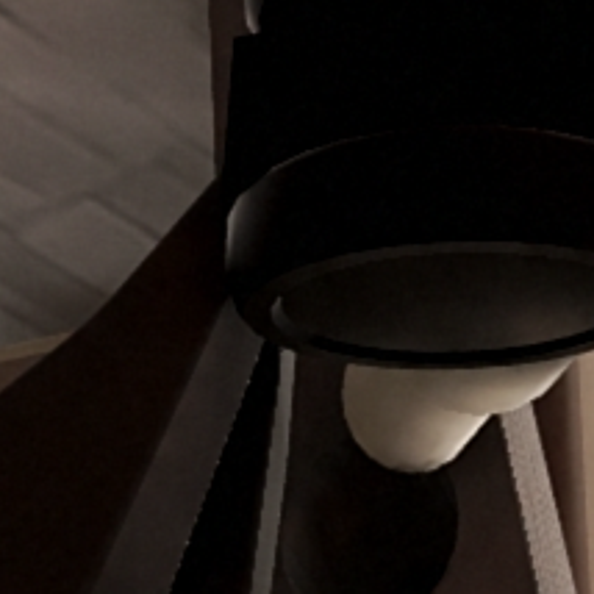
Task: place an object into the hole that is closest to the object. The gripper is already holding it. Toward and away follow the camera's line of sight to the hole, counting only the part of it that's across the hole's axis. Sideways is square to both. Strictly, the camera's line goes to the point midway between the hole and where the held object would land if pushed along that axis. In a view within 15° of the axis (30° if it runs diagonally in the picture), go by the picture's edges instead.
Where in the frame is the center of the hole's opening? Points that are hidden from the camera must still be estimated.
[369, 525]
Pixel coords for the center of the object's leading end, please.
[410, 395]
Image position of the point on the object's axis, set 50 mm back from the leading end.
[500, 249]
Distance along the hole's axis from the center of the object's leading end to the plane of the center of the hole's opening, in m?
0.0040 m
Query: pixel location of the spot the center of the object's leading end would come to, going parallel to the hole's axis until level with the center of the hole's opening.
[418, 412]
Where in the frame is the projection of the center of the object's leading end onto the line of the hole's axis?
[360, 508]
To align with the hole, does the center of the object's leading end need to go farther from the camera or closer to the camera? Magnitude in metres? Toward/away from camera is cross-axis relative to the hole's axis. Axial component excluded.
closer, 0.0074 m
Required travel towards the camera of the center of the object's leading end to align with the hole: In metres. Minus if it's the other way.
0.0074
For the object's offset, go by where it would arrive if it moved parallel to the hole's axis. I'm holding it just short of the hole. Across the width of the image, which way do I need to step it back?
To the left.
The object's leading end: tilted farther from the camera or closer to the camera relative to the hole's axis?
farther
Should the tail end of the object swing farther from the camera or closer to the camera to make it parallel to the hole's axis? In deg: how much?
farther, 23.8°
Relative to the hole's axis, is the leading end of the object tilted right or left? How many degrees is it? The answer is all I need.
left, 12.5°
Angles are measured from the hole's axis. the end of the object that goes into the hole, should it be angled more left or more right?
right
